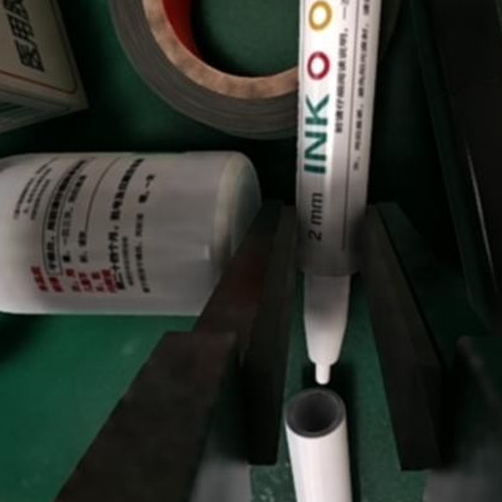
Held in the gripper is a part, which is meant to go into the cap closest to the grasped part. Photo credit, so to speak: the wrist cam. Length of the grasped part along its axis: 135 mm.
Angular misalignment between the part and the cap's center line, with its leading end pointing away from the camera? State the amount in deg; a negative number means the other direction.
+2.2
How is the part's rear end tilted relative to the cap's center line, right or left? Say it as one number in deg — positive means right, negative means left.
+7.2
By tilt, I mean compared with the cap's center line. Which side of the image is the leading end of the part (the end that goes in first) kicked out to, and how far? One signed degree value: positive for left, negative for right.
7.2°
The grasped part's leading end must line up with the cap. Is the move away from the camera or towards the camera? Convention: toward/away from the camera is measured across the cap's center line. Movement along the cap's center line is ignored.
towards
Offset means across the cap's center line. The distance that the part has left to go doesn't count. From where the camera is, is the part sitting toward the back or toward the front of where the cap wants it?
back
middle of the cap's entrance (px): [314, 410]
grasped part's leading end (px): [322, 382]
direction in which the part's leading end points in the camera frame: [-0.03, 0.97, 0.25]
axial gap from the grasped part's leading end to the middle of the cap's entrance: 0.5 cm
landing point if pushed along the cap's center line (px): [324, 398]
